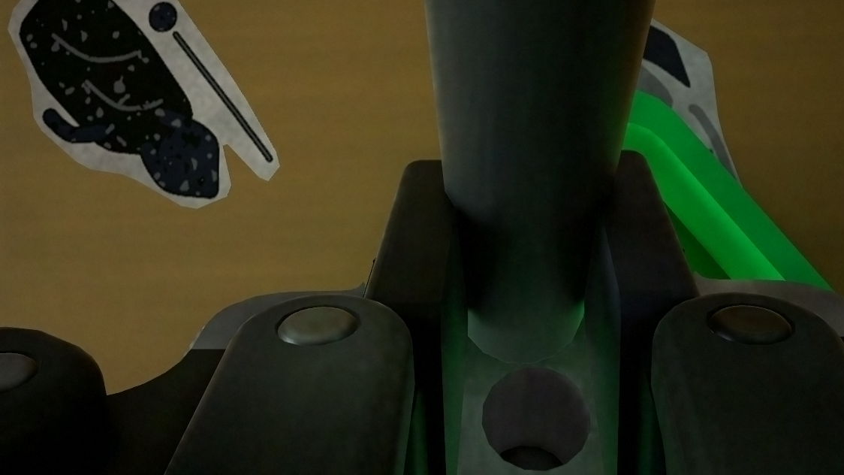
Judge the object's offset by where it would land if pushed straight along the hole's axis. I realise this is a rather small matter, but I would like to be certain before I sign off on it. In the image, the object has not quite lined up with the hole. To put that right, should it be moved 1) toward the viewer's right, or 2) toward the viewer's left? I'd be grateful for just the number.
1
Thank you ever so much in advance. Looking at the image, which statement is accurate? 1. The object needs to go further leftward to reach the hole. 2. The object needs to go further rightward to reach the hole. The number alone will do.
2
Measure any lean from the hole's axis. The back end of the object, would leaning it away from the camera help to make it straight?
Yes
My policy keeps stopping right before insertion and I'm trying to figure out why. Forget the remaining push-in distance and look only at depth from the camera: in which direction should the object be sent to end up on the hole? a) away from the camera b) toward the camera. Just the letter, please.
b
